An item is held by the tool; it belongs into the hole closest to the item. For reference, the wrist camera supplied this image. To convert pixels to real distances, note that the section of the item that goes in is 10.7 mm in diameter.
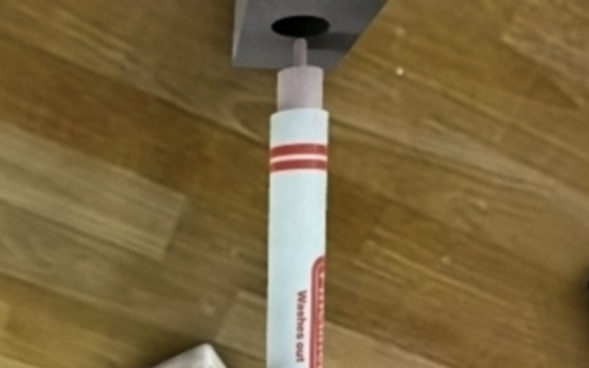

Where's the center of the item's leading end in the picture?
(300, 38)
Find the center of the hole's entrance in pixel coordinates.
(300, 26)
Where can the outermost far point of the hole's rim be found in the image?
(299, 37)
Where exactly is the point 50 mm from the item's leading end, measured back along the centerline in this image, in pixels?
(296, 248)
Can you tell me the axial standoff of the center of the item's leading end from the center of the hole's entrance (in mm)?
0 mm
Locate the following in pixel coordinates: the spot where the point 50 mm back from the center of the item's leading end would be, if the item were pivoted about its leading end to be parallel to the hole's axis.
(284, 248)
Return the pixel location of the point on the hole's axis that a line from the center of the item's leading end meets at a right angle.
(300, 26)
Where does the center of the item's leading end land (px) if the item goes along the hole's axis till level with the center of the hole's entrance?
(300, 38)
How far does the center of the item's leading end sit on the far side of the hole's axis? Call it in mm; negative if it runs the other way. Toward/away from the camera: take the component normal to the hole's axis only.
7
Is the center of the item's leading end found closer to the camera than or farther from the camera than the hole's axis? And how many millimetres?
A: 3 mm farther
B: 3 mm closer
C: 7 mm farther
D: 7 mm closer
C
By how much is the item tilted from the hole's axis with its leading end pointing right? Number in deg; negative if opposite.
-3.6
